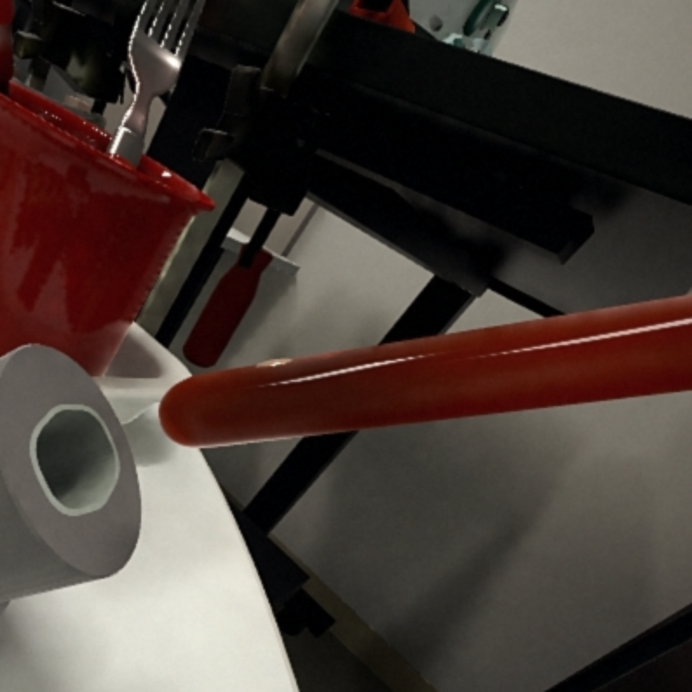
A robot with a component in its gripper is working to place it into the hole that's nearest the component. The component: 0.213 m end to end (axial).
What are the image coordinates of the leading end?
x=160, y=415

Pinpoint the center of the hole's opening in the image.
x=80, y=456

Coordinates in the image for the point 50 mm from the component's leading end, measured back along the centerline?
x=620, y=350

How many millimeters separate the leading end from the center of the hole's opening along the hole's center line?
14 mm

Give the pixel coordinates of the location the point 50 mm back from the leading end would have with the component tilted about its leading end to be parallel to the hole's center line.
x=619, y=231

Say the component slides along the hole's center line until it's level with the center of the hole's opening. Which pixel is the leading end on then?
x=83, y=446

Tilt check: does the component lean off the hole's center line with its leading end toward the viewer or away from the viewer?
Toward

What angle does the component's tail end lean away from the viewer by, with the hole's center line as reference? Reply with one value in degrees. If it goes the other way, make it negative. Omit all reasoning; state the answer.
+4.9

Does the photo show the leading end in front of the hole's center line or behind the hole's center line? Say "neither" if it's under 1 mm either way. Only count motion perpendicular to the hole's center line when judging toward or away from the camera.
Behind

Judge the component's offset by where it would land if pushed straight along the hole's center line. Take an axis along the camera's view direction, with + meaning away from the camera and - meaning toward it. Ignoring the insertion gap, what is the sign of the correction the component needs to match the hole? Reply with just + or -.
-

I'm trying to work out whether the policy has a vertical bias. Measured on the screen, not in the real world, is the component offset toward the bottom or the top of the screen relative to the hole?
Top

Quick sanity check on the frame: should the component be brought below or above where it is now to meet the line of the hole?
Below

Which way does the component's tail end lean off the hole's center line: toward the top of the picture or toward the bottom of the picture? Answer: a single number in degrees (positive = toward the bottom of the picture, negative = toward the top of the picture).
+13.5

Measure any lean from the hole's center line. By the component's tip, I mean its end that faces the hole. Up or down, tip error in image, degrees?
Up 13.5°
